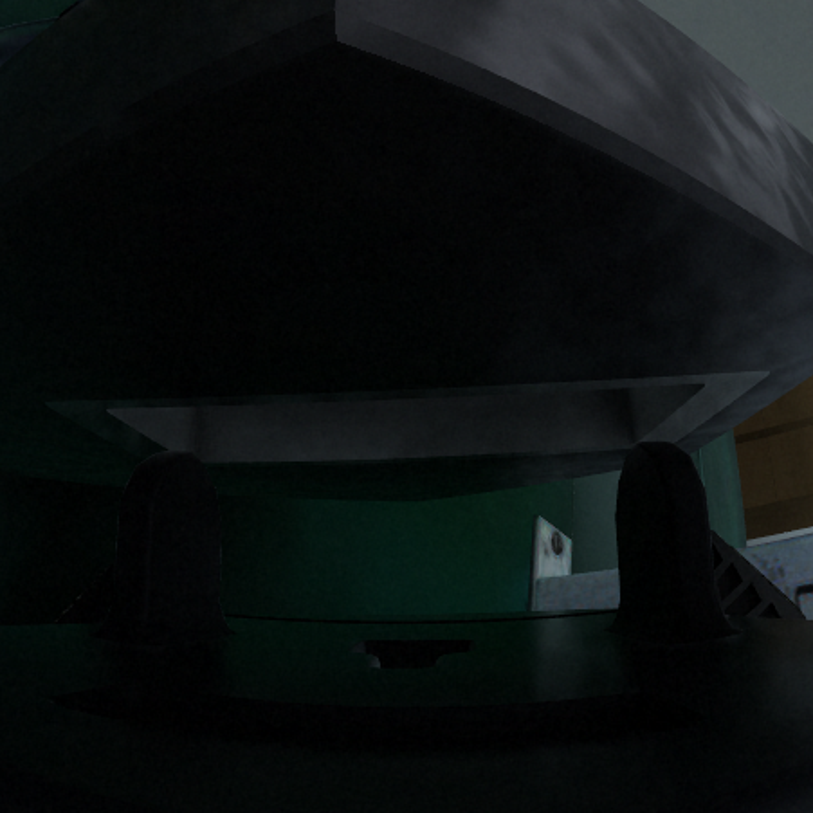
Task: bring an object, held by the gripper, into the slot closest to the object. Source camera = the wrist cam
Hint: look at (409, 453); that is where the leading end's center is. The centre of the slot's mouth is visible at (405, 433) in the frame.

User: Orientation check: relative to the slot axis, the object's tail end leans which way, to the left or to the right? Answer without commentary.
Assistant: Left
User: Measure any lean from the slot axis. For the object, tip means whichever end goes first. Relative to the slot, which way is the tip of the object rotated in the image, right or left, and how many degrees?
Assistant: Right, 2 degrees
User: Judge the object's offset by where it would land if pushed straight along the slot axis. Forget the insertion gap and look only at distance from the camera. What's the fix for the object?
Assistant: Move it away from the camera.
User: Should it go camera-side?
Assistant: No.
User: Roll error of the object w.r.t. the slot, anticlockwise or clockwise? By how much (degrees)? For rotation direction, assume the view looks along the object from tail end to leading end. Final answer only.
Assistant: Anticlockwise, 1 degree
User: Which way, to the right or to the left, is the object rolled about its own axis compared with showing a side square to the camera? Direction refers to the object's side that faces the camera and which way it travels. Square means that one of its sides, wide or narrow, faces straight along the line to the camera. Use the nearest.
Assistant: Left
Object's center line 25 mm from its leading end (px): (412, 666)
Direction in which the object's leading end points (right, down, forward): [-0.02, -0.93, 0.37]
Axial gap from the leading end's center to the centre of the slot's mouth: 3.4 mm
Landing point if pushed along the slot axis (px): (408, 426)
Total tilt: 2 degrees
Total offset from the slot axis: 3.4 mm
